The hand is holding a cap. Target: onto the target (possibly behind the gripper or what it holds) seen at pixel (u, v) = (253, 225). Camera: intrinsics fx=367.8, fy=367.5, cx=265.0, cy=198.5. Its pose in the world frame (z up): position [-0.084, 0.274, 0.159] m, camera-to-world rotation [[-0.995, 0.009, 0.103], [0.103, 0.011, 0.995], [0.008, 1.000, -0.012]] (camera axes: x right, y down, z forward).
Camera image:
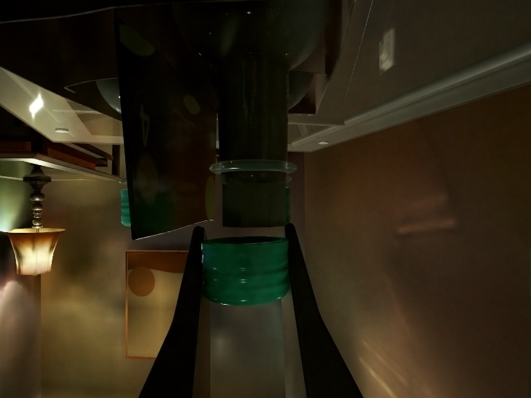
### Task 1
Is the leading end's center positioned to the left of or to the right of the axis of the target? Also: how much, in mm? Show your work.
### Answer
Leading end at (244, 239), target at (253, 225)
Gap along the axis ≈ 3.9 mm
Pushed straight on, it lands at (244, 226)
Its miss has a component of 9.2 px left
Scale that way ≈ 3.33 px/mm
Offset = 9.2 / 3.33 = 2.8 mm
Final answer: 2.8 mm left

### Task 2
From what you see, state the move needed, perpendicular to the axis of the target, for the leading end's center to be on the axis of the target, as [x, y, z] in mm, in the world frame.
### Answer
[-2.2, 4.3, 0.0]

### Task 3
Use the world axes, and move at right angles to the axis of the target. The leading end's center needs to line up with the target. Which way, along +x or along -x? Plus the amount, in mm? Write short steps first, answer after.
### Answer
Move right ≈ 2.8 mm, along [-0.99, 0.15, 0.00]
Move to the far side ≈ 3.9 mm, along [0.15, 0.99, 0.00]
x: 2.8 × -0.99 + 3.9 × 0.15 = -2.2 mm
Final answer: 2.2 mm -x

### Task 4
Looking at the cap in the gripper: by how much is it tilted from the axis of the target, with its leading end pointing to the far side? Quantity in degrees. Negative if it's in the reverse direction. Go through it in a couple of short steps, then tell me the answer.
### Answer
Leading end at (244, 239)
10 mm back along its center line: (245, 273)
If it were straight, that would be at (245, 273)
The difference has a component of 0.0 px to the near side
At about 0.65 px/mm, that's 0.0 / 0.65 = 0.0 mm
Its tail end leans asin(0.0 / 10) = 0° that way
Final answer: 0

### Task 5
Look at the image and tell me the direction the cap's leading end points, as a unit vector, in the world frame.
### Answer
[0.02, 0.00, -1.00]

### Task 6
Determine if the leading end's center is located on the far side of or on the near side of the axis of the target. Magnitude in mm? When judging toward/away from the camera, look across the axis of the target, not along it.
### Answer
Unclear from this view: probably between 16.0 mm to the near side and 5.0 mm to the far side. I'd look again from closer, or from another side.

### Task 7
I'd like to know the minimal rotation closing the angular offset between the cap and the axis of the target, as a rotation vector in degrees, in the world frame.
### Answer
[0, 1, 0]

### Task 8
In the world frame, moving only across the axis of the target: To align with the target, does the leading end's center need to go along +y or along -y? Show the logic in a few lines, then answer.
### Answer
Move right ≈ 2.8 mm, along [-0.99, 0.15, 0.00]
Move to the far side ≈ 3.9 mm, along [0.15, 0.99, 0.00]
y: 2.8 × 0.15 + 3.9 × 0.99 = 4.3 mm
Final answer: +y

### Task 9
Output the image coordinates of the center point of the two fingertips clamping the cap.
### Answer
(247, 231)

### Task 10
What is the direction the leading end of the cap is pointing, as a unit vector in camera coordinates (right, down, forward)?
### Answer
[-0.03, -1.00, 0.02]
